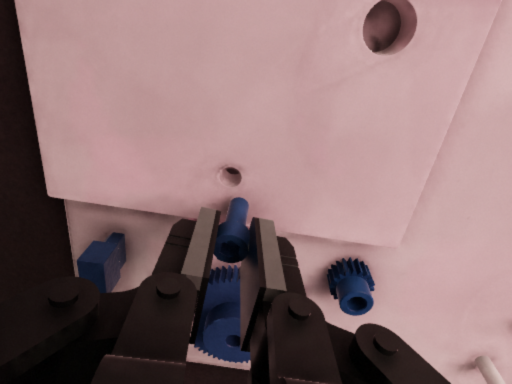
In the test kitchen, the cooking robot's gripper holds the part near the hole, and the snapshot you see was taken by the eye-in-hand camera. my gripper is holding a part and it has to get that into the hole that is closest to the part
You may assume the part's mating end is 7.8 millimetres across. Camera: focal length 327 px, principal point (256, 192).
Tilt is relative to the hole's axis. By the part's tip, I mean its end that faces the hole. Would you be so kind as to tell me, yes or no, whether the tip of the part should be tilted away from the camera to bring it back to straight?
Yes

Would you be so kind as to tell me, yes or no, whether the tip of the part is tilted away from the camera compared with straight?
No

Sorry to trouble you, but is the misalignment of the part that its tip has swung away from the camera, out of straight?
No

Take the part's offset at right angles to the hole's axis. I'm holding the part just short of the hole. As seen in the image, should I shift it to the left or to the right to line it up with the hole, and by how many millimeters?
To the left, 6.0 mm

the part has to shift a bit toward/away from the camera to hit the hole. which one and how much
toward, 9.1 mm

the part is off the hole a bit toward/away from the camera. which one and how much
away, 9.1 mm
